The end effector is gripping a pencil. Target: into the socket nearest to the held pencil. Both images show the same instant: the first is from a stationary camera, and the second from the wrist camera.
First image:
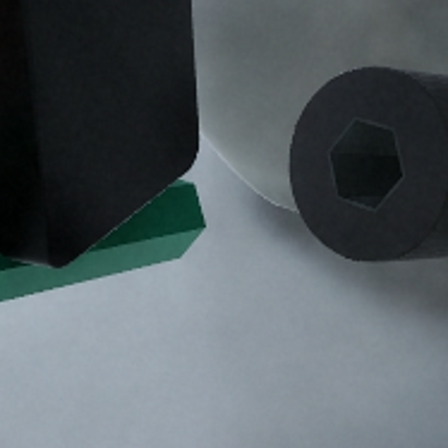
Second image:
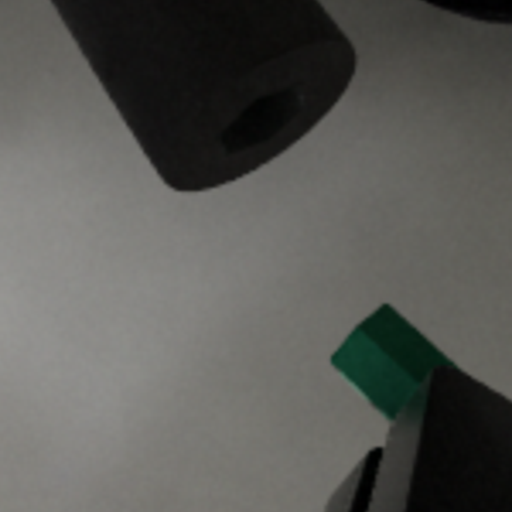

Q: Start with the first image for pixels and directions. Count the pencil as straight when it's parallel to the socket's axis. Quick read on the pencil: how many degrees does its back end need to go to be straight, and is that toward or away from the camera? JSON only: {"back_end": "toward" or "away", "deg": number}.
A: {"back_end": "away", "deg": 10}
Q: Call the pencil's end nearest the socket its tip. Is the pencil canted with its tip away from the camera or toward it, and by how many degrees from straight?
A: Tip away from the camera, 10°
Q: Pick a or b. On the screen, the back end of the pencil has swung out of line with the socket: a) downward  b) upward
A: a
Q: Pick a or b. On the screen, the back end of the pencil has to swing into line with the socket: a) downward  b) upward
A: b
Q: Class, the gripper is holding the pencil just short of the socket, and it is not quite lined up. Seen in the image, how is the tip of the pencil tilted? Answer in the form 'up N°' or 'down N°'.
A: up 5°
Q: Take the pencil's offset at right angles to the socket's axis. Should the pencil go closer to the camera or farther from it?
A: Closer
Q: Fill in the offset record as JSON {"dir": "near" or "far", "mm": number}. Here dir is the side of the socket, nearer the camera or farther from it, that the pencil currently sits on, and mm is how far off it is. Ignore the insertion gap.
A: {"dir": "far", "mm": 9}
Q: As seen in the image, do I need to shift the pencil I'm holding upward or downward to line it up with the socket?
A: upward
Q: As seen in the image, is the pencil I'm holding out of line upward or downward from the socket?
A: downward
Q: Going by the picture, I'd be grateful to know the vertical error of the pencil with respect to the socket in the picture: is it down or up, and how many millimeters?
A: Down, 5 mm
